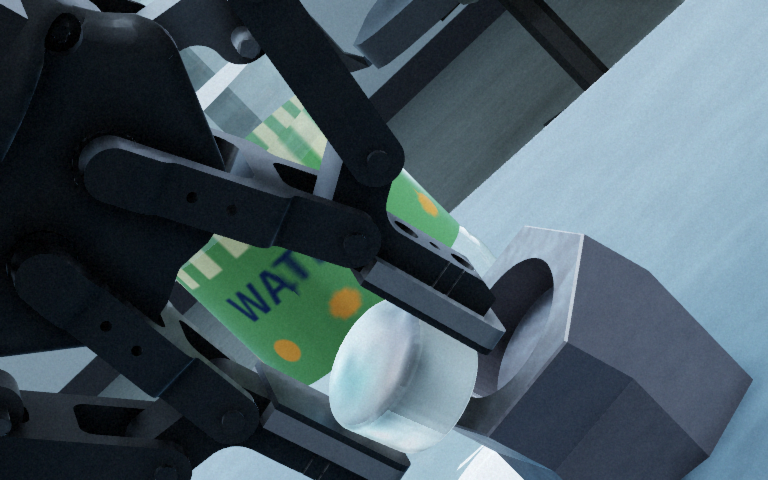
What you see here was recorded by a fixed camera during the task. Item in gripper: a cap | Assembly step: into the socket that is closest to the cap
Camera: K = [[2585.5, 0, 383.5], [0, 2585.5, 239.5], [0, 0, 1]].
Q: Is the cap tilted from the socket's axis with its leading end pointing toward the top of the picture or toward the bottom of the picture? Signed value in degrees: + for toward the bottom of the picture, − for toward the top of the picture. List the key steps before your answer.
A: Leading end at (434, 389)
10 mm back along its center line: (400, 373)
If it were straight, that would be at (398, 371)
The difference has a component of 1.1 px toward the bottom of the picture
At about 4.45 px/mm, that's 1.1 / 4.45 = 0.2 mm
Its back end leans asin(0.2 / 10) = 1° that way, so its leading end points toward the top of the picture
Answer: -1
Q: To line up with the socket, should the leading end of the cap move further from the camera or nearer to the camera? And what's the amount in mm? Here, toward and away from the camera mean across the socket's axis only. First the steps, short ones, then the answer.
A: Leading end at (434, 389), socket at (505, 327)
Gap along the axis ≈ 12.1 mm
Pushed straight in, it lands at (476, 411)
Its miss has a component of 14.4 px nearer to the camera
Scale that way ≈ 1.95 px/mm
Offset = 14.4 / 1.95 = 7.4 mm
Answer: Further, 7.4 mm
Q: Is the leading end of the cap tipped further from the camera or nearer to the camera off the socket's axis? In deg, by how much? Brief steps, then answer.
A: Leading end at (434, 389)
10 mm back along its center line: (400, 373)
If it were straight, that would be at (398, 371)
The difference has a component of 2.5 px nearer to the camera
At about 1.87 px/mm, that's 2.5 / 1.87 = 1.3 mm
Its back end leans asin(1.3 / 10) = 7° that way, so its leading end points further from the camera
Answer: Further, 7°
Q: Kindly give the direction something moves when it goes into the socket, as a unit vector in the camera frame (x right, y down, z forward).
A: [0.81, 0.44, 0.39]
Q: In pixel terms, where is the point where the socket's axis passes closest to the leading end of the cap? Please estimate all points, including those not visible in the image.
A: (463, 304)
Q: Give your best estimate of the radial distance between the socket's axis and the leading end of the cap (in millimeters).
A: 21.6 mm
